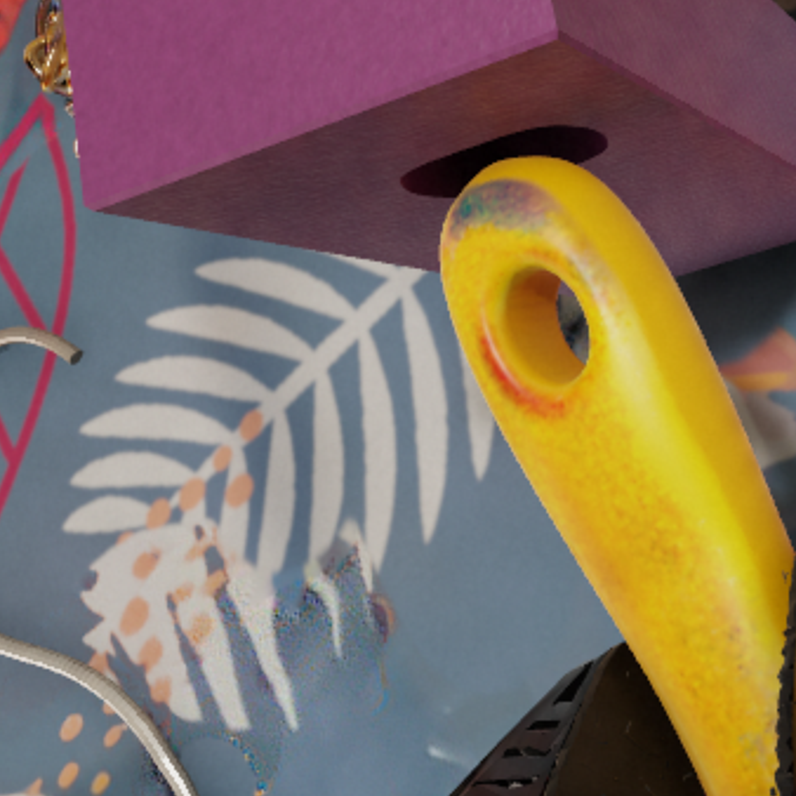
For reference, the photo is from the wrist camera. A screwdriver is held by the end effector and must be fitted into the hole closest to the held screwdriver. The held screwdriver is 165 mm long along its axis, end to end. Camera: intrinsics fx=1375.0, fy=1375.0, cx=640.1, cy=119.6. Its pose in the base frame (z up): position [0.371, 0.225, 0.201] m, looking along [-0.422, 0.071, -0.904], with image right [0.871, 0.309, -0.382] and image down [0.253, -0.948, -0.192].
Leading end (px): [492, 164]
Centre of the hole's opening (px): [505, 163]
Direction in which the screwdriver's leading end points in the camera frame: [-0.46, -0.85, 0.26]
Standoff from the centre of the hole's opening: 2.8 mm
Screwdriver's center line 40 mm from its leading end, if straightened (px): [583, 622]
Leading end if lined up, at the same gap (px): [510, 190]
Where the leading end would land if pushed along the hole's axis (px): [486, 135]

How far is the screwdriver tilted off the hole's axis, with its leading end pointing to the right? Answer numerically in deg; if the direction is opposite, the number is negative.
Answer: -14.7

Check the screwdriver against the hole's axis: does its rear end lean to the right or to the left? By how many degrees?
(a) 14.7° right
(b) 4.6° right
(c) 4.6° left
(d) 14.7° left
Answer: a

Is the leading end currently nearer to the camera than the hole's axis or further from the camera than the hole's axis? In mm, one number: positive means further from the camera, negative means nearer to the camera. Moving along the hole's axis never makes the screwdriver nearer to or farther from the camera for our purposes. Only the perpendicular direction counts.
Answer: -10.1

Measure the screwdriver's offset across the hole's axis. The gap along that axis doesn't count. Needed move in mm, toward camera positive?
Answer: -10.1 mm

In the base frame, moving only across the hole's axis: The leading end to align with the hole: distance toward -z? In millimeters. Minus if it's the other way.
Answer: 9.7

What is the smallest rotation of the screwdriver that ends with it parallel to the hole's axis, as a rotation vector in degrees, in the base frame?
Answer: [-5, -3, -14]

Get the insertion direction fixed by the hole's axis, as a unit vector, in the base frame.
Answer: [-0.55, 0.84, 0.00]

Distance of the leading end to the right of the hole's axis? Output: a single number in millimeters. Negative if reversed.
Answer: -1.2

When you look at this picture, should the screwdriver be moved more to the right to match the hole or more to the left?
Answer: right

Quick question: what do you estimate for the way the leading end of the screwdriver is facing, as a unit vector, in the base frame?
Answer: [-0.73, 0.68, 0.10]
